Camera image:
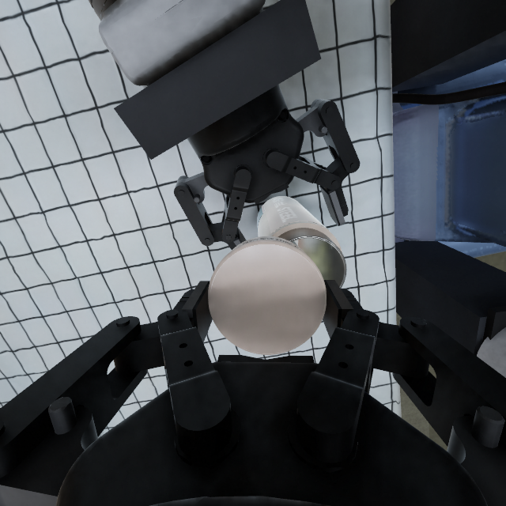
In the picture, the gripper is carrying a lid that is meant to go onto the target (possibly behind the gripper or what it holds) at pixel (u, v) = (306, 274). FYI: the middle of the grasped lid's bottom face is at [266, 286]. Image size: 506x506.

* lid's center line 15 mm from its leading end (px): [266, 293]
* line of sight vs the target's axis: 27°
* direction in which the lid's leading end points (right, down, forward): [0.06, -0.14, 0.99]
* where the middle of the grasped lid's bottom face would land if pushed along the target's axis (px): [265, 275]
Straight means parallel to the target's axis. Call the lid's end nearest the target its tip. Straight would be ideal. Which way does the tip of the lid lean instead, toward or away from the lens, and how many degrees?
Away from the lens, 12°
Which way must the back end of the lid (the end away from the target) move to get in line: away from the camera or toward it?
Away from the camera
